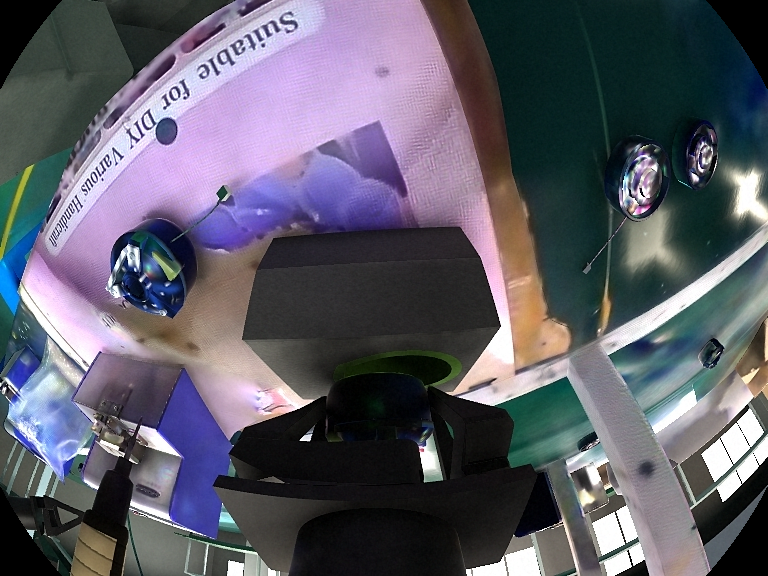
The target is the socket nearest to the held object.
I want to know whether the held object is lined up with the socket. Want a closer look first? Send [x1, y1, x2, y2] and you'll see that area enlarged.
[270, 270, 500, 500]
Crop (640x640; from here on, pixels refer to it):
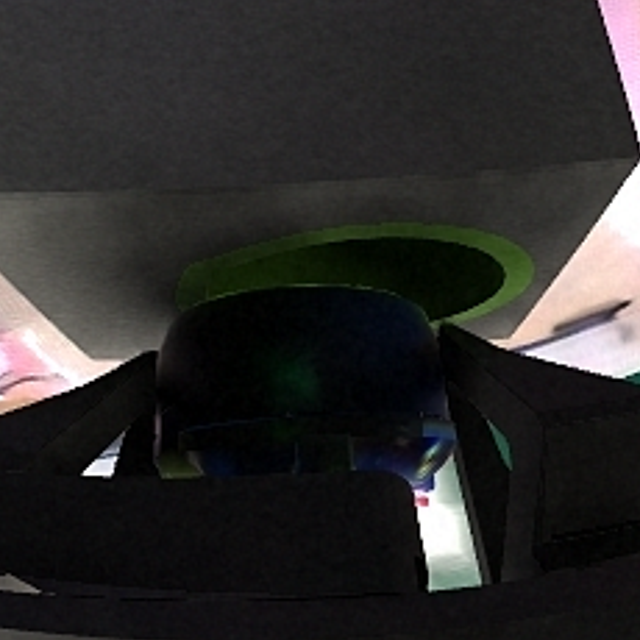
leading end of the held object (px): x=297, y=319
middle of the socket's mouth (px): x=356, y=294
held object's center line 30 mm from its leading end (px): x=305, y=452
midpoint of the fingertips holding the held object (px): x=298, y=364
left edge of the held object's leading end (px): x=173, y=324
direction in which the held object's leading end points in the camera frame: [-0.06, -0.83, 0.56]
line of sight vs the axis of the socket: 72 degrees
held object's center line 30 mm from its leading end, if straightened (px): x=304, y=451
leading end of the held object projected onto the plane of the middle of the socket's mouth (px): x=297, y=307

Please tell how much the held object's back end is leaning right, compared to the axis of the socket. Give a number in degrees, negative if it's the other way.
0

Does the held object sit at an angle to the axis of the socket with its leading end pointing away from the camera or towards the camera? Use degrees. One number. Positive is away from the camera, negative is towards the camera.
-1

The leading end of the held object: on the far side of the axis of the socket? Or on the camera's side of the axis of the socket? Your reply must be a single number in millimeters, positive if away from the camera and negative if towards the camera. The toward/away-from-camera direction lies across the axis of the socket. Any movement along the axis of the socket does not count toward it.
+6.7

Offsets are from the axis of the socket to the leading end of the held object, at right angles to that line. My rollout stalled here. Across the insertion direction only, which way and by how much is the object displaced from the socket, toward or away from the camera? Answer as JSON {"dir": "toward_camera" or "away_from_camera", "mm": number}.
{"dir": "away_from_camera", "mm": 6.7}
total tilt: 1 degree
